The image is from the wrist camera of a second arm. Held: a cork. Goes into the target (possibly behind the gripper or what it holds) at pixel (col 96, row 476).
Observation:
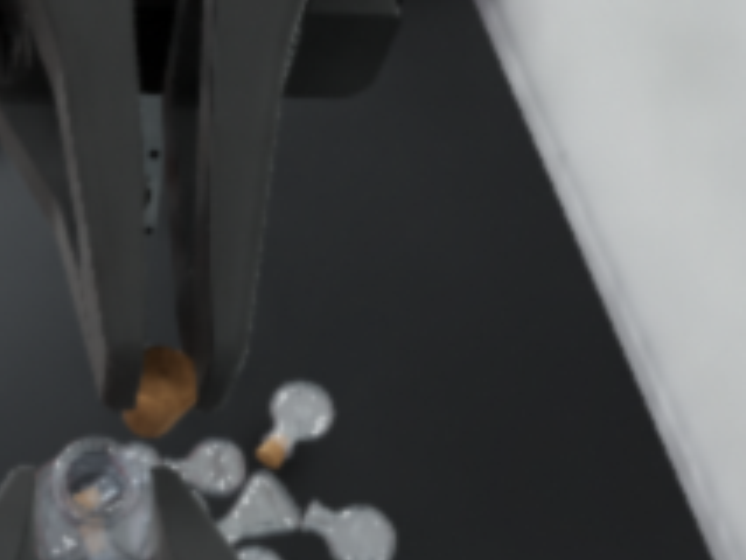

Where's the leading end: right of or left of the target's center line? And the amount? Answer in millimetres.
5 mm right
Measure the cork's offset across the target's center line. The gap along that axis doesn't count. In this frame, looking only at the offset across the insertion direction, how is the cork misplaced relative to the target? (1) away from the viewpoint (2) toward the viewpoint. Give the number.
1
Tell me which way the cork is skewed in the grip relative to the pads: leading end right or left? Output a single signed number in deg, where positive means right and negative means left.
-10
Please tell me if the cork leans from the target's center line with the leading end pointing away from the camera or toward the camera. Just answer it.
Toward
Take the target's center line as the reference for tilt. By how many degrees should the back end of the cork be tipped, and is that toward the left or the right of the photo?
11°, toward the left.
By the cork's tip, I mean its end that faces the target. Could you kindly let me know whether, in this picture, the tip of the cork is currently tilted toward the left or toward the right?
The tip is tilted toward the left.
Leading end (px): (145, 420)
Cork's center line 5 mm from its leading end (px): (157, 396)
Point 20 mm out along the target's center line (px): (97, 398)
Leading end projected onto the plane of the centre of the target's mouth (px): (144, 427)
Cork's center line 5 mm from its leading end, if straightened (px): (147, 401)
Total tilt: 14°
